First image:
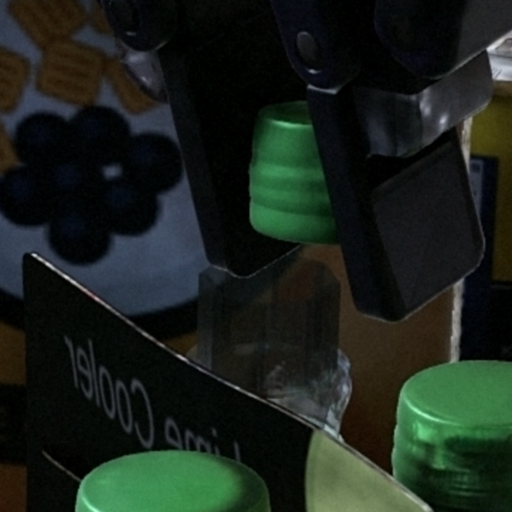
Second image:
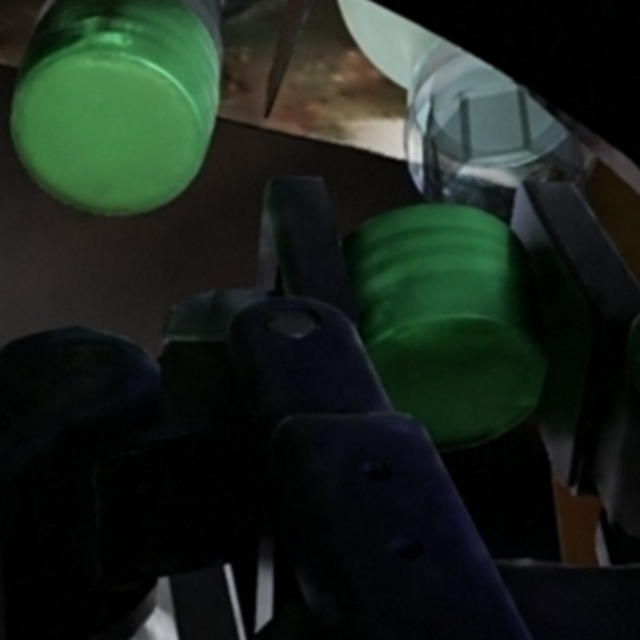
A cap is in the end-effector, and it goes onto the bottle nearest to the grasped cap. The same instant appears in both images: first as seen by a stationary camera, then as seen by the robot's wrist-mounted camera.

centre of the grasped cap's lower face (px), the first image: (336, 230)
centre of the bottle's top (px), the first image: (269, 278)
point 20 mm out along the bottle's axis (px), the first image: (272, 153)
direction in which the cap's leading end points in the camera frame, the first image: [-0.04, 0.98, 0.20]
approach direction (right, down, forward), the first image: [-0.04, 0.92, 0.38]
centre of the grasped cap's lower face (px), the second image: (422, 275)
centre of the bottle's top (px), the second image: (508, 211)
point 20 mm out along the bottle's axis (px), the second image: (519, 315)
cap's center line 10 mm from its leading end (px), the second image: (433, 338)
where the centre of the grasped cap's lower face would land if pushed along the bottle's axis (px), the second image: (421, 225)
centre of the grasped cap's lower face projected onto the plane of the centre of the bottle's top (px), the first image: (334, 293)

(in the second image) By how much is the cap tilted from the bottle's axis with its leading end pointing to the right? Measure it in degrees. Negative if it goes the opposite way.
-6

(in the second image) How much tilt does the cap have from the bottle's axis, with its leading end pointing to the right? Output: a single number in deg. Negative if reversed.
-6

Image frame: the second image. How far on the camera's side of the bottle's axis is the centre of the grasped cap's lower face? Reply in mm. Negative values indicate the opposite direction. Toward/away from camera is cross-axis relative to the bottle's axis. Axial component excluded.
-1

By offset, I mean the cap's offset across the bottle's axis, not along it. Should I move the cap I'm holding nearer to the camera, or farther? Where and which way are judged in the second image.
I should move it nearer.

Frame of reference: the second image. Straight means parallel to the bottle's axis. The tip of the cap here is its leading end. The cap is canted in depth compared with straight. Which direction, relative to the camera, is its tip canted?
Toward the camera
